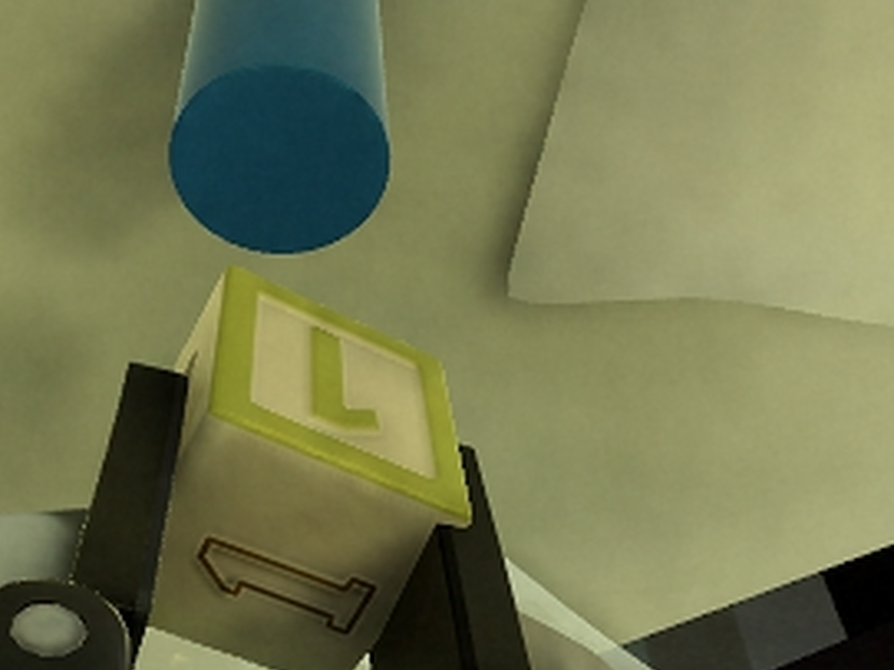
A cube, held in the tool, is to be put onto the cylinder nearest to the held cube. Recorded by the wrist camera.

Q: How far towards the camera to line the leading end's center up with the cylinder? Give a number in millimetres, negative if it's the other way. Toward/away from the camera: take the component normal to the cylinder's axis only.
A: +18.5
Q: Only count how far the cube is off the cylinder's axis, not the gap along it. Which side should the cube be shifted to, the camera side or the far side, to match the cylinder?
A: The camera side, 18.5 mm.
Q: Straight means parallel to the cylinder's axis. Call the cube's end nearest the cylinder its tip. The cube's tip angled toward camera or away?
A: away
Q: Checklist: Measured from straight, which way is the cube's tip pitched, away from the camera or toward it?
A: The tip is pitched 10° away from the camera.
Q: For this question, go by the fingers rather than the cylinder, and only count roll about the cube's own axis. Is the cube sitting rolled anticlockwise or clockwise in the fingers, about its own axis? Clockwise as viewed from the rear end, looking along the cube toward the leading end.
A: Clockwise
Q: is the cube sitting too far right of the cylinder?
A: yes
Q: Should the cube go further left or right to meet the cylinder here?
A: left
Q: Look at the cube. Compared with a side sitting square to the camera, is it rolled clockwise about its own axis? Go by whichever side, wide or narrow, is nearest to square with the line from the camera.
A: Yes
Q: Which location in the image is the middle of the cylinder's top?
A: (279, 168)
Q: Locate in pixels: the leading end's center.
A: (284, 402)
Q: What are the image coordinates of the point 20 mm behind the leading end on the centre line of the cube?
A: (280, 507)
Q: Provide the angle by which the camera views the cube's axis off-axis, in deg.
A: 36 degrees
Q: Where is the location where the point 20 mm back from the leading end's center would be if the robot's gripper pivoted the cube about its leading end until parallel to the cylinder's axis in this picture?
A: (280, 529)
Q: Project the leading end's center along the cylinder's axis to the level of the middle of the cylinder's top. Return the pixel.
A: (288, 280)
